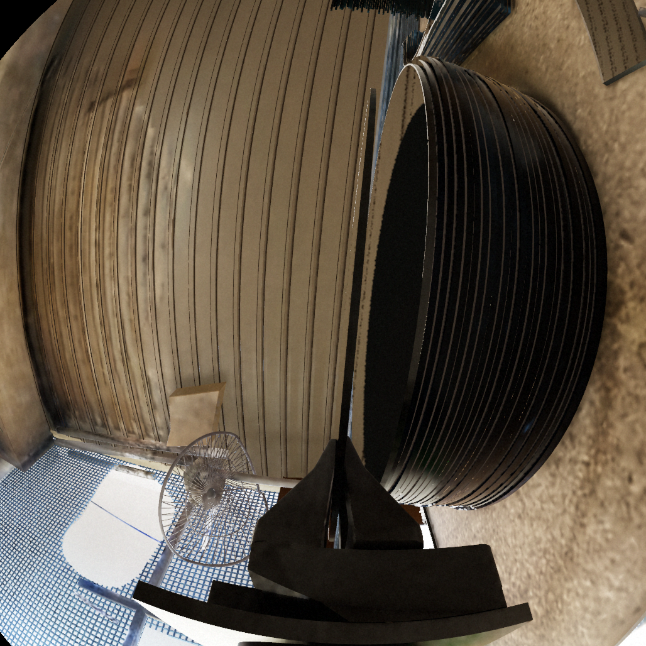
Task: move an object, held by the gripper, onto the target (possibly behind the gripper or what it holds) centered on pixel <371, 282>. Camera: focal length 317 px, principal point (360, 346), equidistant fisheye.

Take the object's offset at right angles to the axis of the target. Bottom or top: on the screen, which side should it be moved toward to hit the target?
top
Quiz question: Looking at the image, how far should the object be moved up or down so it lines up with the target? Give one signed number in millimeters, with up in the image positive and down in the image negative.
+25.4 mm
